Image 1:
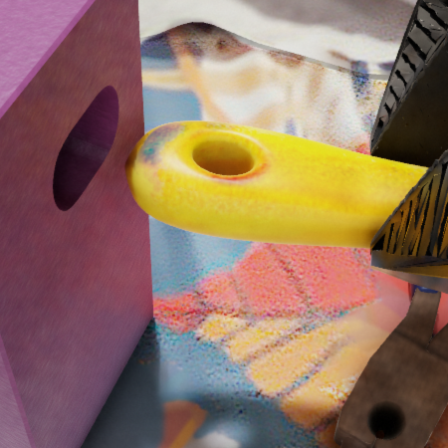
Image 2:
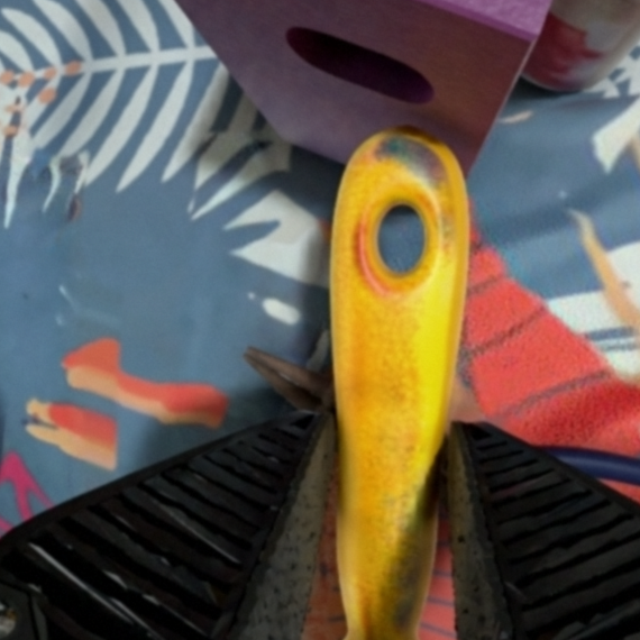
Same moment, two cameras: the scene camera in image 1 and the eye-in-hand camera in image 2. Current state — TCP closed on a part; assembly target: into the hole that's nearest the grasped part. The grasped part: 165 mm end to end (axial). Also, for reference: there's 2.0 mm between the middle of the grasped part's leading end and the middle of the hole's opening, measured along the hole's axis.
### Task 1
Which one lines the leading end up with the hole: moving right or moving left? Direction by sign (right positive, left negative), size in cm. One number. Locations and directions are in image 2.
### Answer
-0.90
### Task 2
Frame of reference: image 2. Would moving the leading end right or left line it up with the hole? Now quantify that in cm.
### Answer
0.90 cm left
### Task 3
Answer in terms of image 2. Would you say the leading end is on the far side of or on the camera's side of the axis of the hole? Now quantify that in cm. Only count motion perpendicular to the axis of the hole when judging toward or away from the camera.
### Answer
1.03 cm to the far side
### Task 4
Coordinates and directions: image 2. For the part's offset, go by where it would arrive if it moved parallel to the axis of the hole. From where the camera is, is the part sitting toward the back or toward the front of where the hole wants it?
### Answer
back
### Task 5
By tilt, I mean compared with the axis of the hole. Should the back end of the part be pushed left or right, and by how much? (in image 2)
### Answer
Left, 18°
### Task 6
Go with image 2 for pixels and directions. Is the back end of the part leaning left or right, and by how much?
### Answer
Right, 18°
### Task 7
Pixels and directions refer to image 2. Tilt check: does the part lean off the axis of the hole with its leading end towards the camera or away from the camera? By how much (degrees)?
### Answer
2° towards
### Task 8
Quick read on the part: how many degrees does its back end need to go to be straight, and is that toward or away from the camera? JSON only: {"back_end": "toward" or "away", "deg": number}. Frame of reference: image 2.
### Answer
{"back_end": "toward", "deg": 2}
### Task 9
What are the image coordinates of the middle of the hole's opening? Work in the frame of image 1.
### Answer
[87, 148]
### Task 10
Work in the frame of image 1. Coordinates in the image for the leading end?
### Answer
[124, 164]
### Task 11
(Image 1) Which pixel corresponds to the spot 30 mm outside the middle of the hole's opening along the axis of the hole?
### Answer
[267, 215]
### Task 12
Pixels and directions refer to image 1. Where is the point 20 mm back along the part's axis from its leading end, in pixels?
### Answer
[241, 182]
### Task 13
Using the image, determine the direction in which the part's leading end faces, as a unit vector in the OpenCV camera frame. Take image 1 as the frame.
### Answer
[-0.99, -0.15, -0.01]
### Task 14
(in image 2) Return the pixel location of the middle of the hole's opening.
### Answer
[359, 67]
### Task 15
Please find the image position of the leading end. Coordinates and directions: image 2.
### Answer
[407, 124]
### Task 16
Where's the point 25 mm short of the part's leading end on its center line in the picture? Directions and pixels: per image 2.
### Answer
[396, 301]
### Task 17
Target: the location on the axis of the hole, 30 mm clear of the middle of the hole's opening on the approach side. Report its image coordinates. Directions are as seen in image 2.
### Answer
[266, 289]
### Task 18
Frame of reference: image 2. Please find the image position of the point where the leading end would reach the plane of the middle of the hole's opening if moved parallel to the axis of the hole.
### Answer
[412, 112]
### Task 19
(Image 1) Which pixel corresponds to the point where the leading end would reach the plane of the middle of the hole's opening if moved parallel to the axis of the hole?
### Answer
[114, 160]
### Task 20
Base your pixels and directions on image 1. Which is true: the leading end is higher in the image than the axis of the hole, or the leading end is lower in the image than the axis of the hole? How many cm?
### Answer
0.04 cm lower
